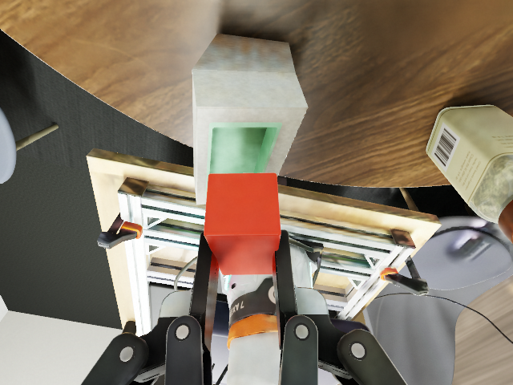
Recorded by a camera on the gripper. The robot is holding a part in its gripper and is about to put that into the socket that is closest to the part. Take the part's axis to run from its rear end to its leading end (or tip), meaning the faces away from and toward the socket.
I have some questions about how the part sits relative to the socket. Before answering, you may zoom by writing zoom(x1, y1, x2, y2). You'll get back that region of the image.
zoom(150, 80, 340, 270)
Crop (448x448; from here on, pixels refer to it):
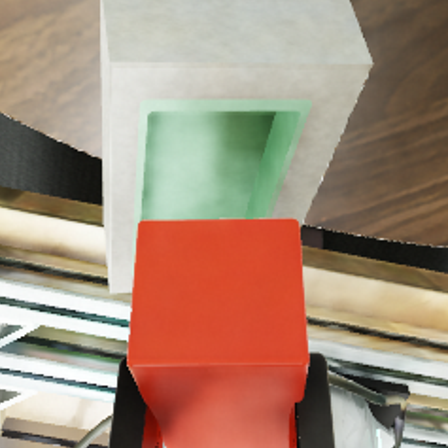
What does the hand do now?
Swing the part's rear end 10° to the right and 2° further from the camera, pivoting on its leading end. Turn it 11° clockwise, as seen from its rear end. Then push it straight in.
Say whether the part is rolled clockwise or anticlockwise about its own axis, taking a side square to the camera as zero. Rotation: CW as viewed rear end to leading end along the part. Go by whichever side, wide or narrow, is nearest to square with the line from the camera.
anticlockwise
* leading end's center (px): (225, 293)
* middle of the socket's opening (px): (208, 201)
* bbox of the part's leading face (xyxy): [136, 214, 299, 348]
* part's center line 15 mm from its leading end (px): (225, 357)
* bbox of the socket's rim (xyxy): [137, 109, 302, 270]
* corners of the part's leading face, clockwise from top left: (136, 217), (299, 214), (288, 347), (174, 348)
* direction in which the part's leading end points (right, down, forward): [-0.01, -0.86, 0.51]
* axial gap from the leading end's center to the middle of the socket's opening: 24.8 mm
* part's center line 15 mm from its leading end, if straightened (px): (237, 357)
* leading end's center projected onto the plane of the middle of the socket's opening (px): (208, 201)
